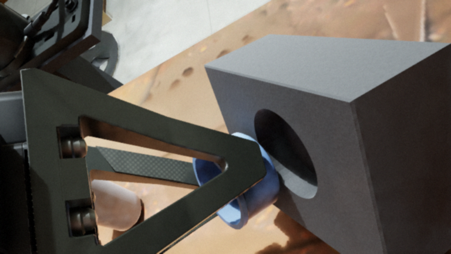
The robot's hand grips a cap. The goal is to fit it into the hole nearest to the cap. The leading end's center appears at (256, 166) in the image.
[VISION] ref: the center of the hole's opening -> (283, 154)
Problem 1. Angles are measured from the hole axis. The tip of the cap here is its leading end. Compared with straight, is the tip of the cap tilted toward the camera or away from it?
The tip is tilted 7° away from the camera.
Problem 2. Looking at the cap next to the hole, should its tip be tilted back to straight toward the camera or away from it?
Its tip should be tilted back toward the camera.
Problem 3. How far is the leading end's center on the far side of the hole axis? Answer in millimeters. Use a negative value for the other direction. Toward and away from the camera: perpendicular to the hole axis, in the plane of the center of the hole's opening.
25.0
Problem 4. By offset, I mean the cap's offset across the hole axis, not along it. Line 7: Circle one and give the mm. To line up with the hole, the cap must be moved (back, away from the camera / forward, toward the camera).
Forward, toward the camera, 25.0 mm
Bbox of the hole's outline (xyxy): [254, 109, 317, 198]
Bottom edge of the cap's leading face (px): (276, 199)
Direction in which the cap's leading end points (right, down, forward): [0.80, -0.42, 0.42]
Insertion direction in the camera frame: [0.84, -0.45, 0.31]
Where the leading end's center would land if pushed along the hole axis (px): (260, 163)
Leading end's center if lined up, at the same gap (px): (278, 157)
